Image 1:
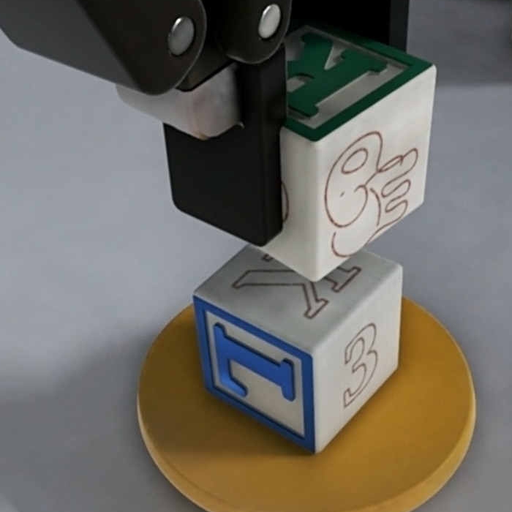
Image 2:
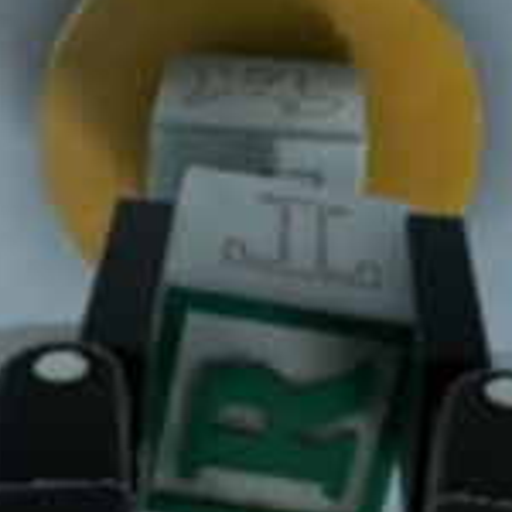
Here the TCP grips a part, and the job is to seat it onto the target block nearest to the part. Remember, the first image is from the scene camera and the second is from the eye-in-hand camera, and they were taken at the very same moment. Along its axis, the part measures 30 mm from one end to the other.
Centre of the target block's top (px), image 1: (296, 277)
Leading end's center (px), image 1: (309, 209)
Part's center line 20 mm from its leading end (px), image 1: (309, 121)
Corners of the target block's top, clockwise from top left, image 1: (188, 291), (280, 211), (406, 263), (314, 356)
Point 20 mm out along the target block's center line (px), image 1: (292, 197)
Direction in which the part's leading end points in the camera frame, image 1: [0.13, 0.73, 0.67]
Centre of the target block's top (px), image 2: (252, 229)
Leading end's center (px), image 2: (281, 283)
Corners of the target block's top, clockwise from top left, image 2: (148, 122), (369, 136), (351, 331), (138, 320)
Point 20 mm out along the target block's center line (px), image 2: (246, 299)
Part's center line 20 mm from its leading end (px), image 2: (277, 369)
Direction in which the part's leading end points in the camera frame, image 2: [-0.06, -0.28, 0.96]
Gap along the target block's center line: 14.5 mm
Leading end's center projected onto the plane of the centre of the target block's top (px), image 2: (283, 233)
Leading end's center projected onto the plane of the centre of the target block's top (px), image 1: (311, 265)
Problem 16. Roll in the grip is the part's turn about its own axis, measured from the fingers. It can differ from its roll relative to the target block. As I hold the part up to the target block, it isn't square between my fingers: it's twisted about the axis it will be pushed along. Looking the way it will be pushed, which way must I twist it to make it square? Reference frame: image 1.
Counterclockwise
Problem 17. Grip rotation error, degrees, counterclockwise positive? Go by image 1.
-7°
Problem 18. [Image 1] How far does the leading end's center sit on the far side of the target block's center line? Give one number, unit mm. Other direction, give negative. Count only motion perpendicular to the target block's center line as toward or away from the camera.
3.3
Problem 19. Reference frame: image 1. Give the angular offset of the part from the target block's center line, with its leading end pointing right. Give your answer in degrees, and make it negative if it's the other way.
-1
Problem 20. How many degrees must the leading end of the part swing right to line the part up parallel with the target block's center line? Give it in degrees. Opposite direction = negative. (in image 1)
1
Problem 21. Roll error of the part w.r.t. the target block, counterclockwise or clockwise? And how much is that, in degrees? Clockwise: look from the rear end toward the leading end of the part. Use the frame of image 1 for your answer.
7° clockwise
